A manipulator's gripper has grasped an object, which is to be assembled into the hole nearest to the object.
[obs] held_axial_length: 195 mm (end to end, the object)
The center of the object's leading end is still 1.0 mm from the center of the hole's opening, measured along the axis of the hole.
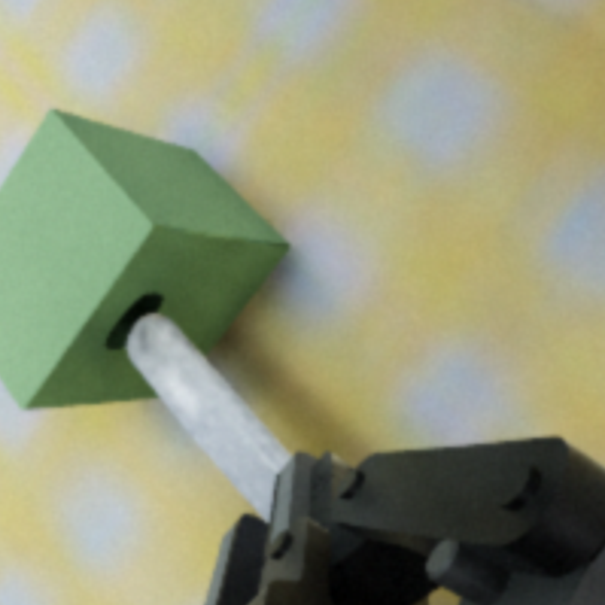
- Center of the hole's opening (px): (134, 321)
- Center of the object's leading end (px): (138, 323)
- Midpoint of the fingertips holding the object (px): (300, 532)
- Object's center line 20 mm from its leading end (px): (183, 381)
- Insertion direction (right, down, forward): [-0.64, -0.56, 0.53]
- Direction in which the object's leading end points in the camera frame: [-0.60, -0.54, 0.59]
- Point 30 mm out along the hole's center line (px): (208, 410)
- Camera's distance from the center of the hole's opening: 21.4 cm
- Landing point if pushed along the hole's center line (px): (135, 320)
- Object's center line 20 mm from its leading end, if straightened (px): (186, 381)
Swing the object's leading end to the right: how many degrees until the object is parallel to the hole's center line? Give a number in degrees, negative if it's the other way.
-1
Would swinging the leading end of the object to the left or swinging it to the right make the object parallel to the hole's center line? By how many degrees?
Left, 1°
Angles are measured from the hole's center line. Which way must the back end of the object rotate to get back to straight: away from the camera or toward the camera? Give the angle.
Away from the camera, 3°
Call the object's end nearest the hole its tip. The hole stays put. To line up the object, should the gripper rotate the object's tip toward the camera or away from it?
Rotate the tip 3° toward the camera.
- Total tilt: 4°
